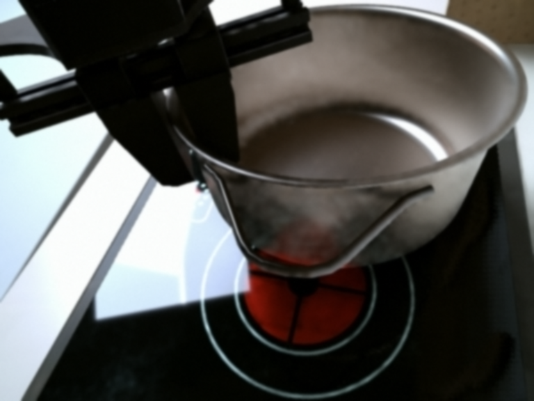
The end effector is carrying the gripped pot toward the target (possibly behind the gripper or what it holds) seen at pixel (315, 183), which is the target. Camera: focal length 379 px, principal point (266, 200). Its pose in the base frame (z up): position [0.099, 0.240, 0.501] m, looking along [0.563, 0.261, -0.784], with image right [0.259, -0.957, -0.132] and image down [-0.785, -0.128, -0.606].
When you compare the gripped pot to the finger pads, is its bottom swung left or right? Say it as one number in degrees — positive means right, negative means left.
-6
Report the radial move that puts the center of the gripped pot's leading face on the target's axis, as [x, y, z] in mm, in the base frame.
[11.0, 10.0, 0.0]
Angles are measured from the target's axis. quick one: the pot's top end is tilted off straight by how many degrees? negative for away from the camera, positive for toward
-6°
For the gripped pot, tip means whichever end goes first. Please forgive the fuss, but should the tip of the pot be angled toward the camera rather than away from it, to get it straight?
No
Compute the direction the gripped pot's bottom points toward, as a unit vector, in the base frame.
[-0.11, -0.01, -0.99]
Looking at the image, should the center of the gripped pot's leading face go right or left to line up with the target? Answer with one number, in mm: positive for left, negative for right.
+7.7
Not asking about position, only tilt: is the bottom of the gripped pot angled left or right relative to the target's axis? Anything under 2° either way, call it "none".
none
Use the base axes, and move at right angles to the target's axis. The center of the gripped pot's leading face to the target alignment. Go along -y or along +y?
+y
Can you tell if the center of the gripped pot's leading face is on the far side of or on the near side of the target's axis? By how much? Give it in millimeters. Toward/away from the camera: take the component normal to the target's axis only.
near side, 12.7 mm
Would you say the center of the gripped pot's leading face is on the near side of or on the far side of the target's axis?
near side
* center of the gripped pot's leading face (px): (331, 174)
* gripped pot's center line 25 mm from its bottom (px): (332, 130)
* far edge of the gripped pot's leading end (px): (328, 112)
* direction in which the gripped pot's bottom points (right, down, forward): [0.11, 0.69, 0.71]
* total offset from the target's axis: 14.9 mm
